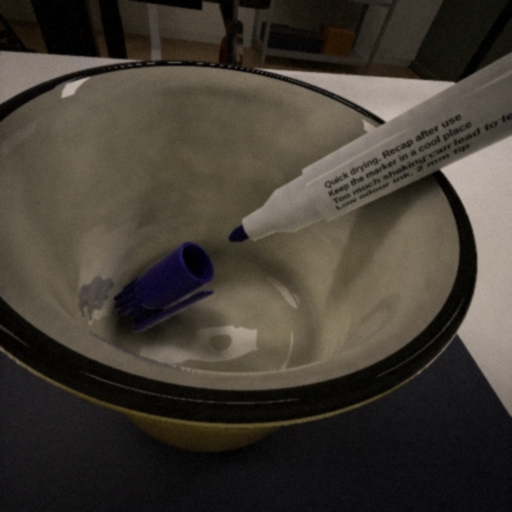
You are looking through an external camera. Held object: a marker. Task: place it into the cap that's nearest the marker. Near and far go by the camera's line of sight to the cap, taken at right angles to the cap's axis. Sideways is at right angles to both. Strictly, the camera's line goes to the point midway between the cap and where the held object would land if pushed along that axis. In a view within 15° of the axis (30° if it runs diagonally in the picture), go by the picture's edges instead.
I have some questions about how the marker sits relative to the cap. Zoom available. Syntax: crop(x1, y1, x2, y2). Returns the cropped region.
crop(160, 130, 350, 320)
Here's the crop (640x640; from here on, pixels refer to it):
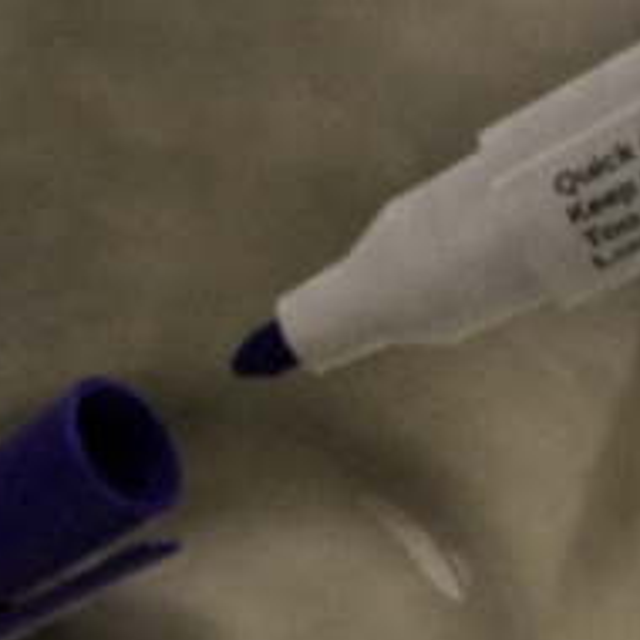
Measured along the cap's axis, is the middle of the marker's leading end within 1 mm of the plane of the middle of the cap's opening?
No
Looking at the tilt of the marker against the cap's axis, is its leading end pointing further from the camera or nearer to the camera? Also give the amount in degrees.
0.7° nearer
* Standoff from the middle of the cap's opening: 17 mm
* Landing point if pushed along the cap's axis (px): (104, 453)
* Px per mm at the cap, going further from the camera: 5.9
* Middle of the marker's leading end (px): (233, 369)
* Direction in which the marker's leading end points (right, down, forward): [-0.83, 0.38, 0.41]
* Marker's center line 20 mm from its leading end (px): (428, 269)
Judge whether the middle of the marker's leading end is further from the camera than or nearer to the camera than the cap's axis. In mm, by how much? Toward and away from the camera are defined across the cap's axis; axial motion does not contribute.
4 mm nearer
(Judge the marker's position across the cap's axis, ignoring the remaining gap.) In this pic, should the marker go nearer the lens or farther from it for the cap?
Farther
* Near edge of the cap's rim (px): (92, 467)
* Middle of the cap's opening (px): (127, 444)
